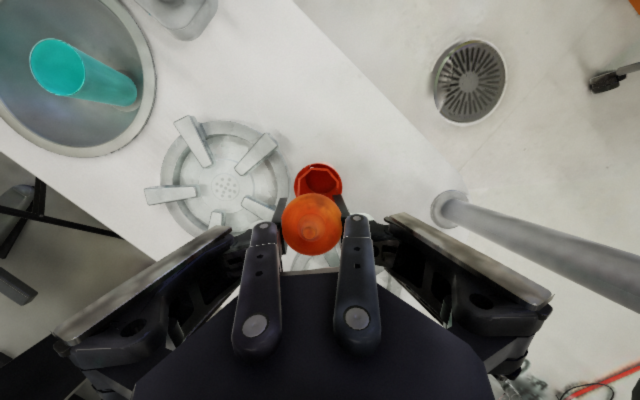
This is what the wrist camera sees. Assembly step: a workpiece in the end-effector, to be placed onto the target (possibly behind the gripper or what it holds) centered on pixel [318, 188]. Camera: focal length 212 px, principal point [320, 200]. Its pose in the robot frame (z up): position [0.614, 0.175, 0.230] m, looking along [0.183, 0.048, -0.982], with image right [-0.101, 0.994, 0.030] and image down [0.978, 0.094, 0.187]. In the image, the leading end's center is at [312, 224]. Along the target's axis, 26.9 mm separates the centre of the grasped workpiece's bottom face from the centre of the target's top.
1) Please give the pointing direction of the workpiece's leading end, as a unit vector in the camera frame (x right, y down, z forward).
[-0.04, -0.02, 1.00]
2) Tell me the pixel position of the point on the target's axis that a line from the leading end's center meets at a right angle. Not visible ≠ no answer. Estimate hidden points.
[319, 195]
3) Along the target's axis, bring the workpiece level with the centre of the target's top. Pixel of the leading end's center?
[312, 212]
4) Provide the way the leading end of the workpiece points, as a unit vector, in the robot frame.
[0.17, 0.01, -0.99]
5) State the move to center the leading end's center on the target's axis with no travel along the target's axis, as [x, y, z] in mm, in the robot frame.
[-17.0, 2.3, 0.0]
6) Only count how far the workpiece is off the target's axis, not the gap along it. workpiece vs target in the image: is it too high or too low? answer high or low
low
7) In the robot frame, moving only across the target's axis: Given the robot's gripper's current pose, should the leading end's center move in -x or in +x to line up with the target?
-x
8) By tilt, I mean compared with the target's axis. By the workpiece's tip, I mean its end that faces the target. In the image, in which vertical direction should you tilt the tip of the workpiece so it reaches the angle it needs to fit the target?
Up
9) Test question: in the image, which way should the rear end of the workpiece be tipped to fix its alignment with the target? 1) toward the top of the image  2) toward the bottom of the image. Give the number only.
2
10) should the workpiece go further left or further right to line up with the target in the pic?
further right
